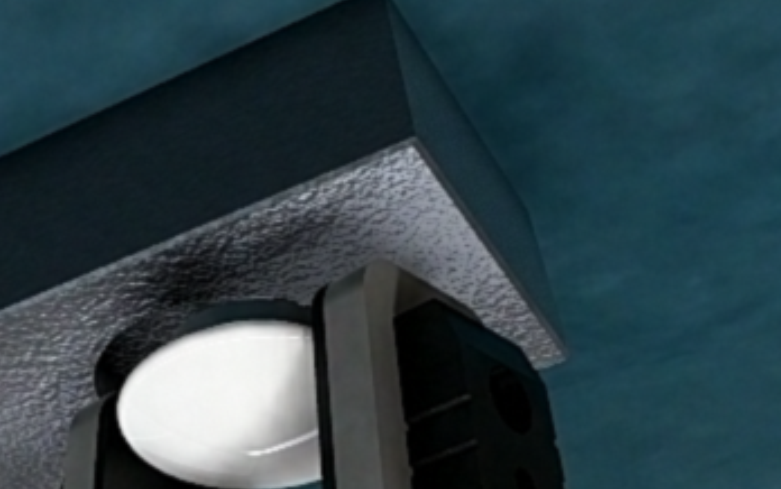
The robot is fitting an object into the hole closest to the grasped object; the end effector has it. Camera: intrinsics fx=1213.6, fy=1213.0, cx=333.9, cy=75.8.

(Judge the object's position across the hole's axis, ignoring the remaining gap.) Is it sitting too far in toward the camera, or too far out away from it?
Too far in toward the camera
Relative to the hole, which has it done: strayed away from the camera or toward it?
toward
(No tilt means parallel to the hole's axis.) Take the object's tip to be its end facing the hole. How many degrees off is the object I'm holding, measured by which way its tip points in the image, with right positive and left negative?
3.4°
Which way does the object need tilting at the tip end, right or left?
Left
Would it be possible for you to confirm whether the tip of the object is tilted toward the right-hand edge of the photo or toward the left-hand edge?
It is tilted toward the right-hand edge.
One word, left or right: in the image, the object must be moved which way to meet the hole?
left
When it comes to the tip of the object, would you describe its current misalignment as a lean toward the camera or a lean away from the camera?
Away
